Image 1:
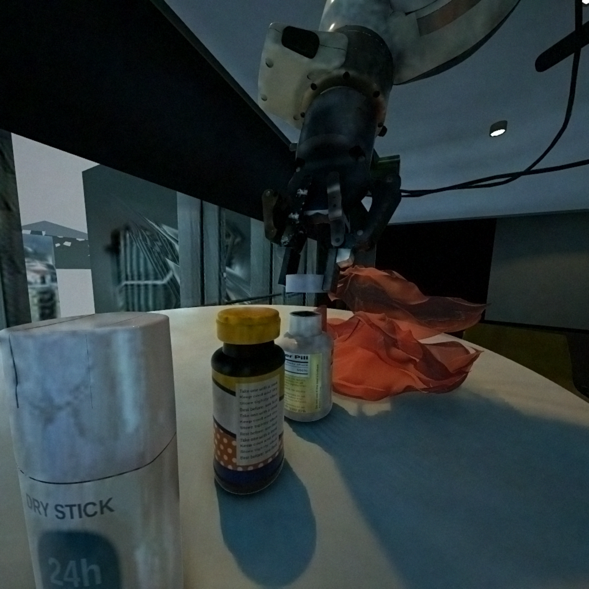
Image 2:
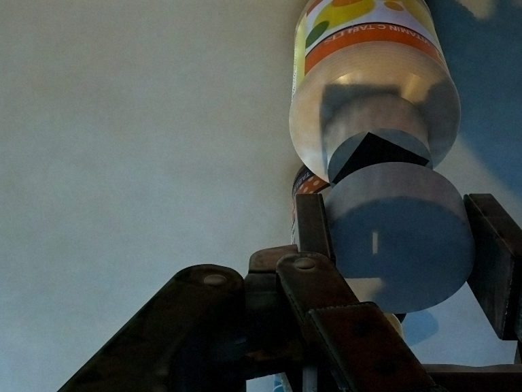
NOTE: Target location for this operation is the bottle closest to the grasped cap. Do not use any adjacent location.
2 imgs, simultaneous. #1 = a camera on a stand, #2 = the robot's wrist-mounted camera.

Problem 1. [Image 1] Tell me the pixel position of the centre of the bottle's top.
(305, 313)
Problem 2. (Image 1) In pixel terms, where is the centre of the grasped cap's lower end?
(306, 292)
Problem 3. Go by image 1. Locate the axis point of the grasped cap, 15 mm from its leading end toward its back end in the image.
(307, 275)
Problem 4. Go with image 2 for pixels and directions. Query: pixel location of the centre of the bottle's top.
(379, 171)
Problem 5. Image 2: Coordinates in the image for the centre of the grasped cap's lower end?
(391, 222)
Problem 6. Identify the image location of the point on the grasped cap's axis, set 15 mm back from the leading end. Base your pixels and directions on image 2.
(395, 258)
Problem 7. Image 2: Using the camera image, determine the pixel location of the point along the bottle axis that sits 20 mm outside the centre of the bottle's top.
(385, 215)
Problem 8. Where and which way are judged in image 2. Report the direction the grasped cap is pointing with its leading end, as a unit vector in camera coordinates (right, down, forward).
[0.10, -0.58, 0.81]
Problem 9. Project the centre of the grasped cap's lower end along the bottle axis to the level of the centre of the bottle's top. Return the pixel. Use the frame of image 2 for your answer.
(385, 176)
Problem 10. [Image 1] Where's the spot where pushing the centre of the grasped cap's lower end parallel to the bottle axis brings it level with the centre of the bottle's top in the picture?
(306, 314)
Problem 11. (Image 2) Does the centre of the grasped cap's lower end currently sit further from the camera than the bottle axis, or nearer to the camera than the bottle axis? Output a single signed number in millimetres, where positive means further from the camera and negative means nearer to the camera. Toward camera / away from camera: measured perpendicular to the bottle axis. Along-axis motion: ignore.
1.8
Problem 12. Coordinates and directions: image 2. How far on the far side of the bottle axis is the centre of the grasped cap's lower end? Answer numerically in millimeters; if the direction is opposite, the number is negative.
1.8
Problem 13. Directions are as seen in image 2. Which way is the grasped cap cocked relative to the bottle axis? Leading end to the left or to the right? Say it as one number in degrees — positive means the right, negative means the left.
1
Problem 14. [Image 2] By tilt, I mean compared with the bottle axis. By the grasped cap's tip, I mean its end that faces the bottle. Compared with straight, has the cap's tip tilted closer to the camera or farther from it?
Farther from the camera.
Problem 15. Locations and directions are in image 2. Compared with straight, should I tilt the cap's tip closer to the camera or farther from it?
Closer to the camera.
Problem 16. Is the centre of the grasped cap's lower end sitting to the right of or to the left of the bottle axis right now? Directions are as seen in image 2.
Right
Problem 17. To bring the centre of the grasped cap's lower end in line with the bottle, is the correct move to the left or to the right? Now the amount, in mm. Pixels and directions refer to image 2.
Left, 1.5 mm
